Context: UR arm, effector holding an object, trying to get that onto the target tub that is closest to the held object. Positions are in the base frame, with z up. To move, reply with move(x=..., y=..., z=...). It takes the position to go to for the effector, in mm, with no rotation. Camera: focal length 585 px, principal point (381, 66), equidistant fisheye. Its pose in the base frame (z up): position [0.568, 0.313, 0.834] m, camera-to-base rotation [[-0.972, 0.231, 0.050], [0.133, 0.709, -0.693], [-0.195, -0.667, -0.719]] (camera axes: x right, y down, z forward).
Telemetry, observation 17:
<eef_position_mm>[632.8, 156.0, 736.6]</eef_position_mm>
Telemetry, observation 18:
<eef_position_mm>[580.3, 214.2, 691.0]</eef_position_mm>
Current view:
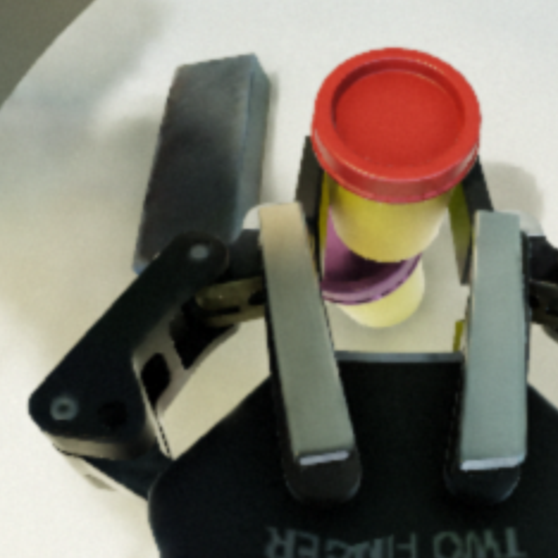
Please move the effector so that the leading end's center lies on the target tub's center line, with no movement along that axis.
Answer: move(x=594.7, y=213.1, z=691.0)
